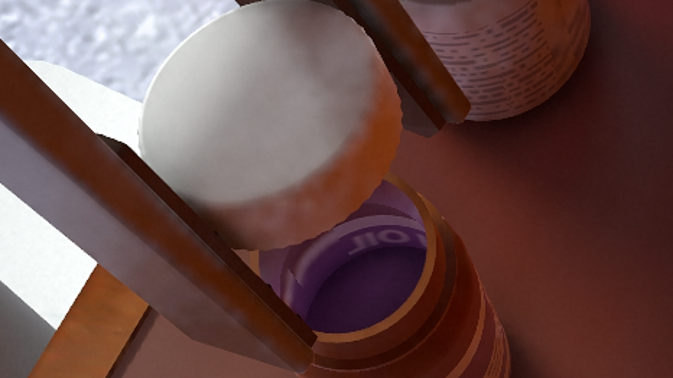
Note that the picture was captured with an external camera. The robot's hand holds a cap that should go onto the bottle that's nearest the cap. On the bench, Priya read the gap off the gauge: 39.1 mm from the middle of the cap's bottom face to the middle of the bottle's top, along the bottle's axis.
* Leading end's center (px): (280, 141)
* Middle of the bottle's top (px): (342, 251)
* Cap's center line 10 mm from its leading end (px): (256, 102)
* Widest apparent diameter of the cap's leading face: 255 px
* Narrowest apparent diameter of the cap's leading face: 193 px
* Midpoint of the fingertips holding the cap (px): (329, 221)
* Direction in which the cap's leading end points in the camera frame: [0.34, 0.52, 0.79]
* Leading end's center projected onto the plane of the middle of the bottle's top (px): (340, 237)
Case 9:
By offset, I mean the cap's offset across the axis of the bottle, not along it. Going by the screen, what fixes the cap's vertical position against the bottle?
Bring it lower
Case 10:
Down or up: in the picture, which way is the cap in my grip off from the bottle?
up
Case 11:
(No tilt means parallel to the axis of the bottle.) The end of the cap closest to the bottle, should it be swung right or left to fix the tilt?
It should be swung left.
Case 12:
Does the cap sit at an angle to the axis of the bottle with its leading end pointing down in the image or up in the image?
Down
